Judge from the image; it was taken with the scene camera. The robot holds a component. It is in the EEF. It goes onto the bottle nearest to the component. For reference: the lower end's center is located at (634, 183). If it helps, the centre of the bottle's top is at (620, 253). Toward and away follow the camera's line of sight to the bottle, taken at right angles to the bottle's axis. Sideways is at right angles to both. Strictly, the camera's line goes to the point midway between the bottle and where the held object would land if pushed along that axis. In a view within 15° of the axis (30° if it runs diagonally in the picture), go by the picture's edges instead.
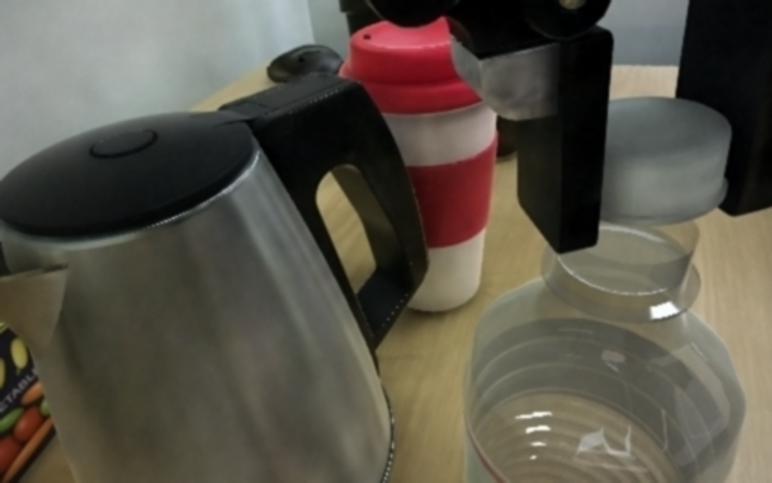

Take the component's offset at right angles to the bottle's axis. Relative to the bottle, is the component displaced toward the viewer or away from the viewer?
Away from the viewer
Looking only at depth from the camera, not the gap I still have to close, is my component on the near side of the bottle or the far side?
It's on the far side.
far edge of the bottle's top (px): (627, 220)
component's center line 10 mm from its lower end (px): (640, 134)
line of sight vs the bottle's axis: 54°
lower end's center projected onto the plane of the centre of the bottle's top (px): (621, 247)
